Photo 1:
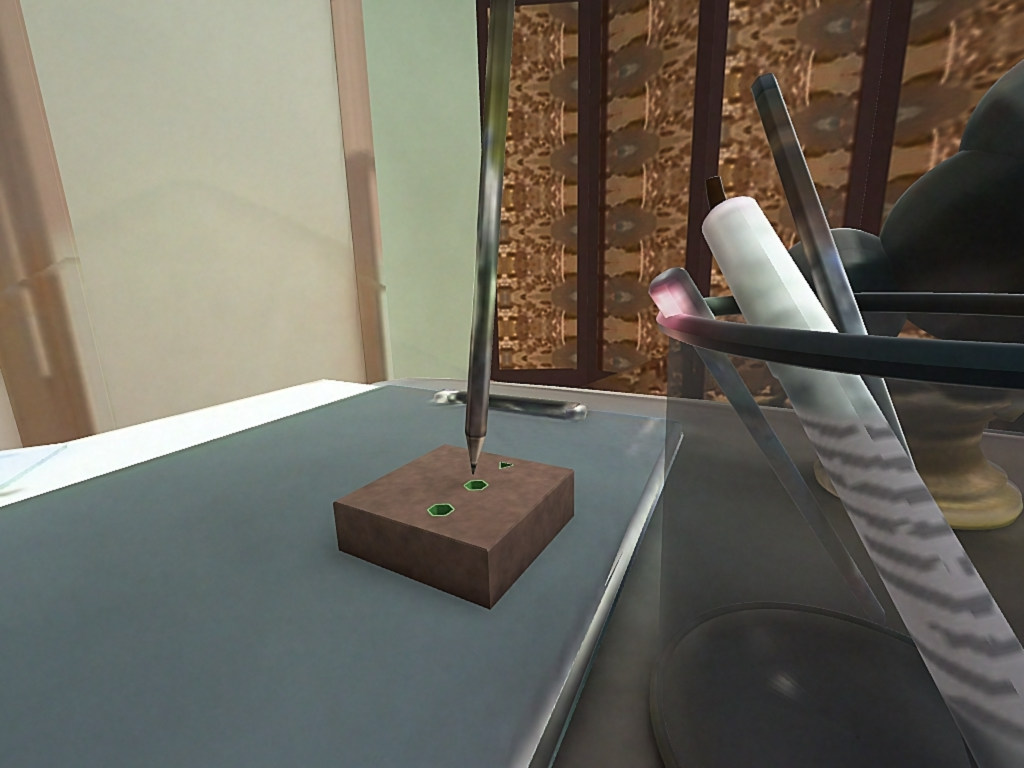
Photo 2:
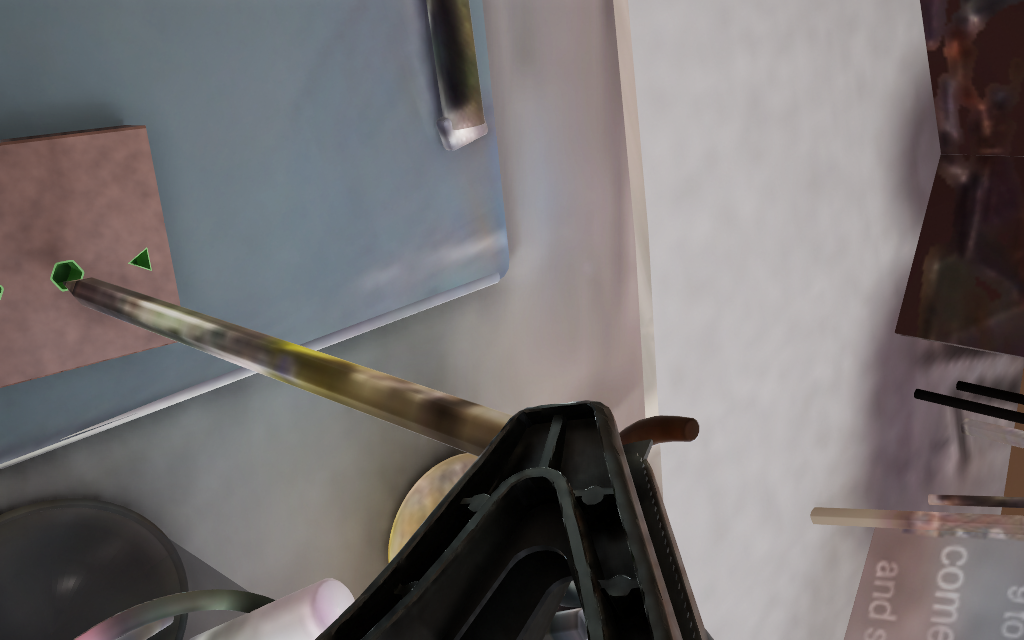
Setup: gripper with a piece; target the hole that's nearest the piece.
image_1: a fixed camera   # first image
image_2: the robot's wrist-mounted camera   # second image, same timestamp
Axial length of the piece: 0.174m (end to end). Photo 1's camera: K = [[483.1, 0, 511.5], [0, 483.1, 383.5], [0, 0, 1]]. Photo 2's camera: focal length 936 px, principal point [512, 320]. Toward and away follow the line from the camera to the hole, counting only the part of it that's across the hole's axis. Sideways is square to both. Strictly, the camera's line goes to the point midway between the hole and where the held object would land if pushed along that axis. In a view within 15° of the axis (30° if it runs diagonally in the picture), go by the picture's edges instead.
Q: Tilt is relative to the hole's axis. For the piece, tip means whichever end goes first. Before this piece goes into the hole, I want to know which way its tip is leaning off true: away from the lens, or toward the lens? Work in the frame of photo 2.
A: Toward the lens

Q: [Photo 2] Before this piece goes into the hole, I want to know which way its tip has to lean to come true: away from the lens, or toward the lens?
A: Away from the lens

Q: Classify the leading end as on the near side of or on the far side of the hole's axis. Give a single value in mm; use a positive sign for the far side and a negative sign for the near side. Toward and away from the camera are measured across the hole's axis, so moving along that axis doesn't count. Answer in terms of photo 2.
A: -1
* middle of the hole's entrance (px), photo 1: [475, 485]
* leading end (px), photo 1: [473, 474]
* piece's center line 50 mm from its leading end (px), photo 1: [482, 327]
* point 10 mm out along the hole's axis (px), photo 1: [474, 458]
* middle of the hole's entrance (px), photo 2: [67, 275]
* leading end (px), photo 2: [63, 282]
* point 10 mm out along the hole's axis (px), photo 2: [77, 280]
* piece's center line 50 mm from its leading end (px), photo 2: [153, 314]
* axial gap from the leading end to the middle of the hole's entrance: 5 mm
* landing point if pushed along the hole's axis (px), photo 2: [58, 280]
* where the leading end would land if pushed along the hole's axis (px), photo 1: [473, 488]

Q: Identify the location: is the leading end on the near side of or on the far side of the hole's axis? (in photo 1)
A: near side

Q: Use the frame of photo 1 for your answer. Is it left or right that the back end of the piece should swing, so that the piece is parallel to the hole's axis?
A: left

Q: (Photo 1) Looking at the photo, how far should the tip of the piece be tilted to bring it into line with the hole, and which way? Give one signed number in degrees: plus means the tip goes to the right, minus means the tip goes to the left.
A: 6°
